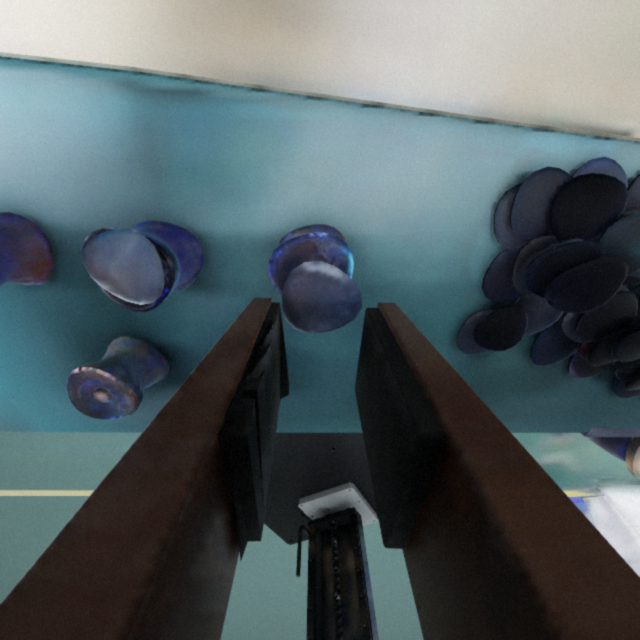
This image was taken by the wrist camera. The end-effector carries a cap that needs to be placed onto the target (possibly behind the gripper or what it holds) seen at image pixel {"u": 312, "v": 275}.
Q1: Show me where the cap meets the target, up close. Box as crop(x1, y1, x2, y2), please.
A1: crop(250, 210, 410, 370)
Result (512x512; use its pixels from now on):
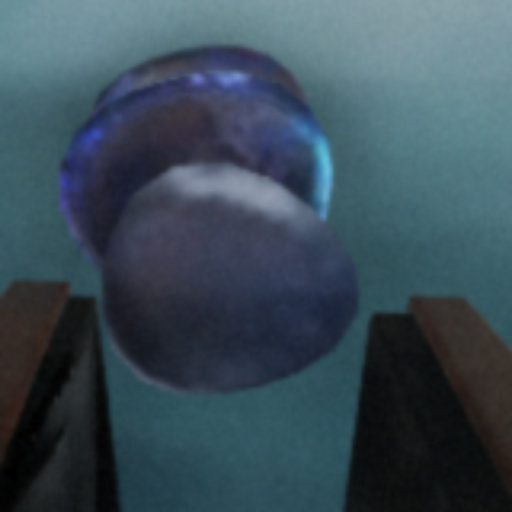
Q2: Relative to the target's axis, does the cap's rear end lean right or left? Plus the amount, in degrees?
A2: 0 deg
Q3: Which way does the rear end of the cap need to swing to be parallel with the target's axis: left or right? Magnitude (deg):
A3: 0 deg
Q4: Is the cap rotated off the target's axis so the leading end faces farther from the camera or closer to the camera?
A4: Closer
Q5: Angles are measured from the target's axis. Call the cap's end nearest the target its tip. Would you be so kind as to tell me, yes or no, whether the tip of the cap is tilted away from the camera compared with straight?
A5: No
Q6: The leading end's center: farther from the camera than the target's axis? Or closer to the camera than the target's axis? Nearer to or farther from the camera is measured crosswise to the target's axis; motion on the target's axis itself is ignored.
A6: Farther
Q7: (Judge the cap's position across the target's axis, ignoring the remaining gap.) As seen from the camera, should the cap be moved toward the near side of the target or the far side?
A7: near
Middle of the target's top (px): [199, 210]
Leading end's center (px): [224, 286]
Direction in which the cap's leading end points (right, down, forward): [-0.01, -0.54, 0.84]
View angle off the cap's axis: 28 deg
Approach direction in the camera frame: [-0.02, -0.44, 0.90]
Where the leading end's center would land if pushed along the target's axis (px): [222, 251]
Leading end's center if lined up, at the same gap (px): [198, 240]
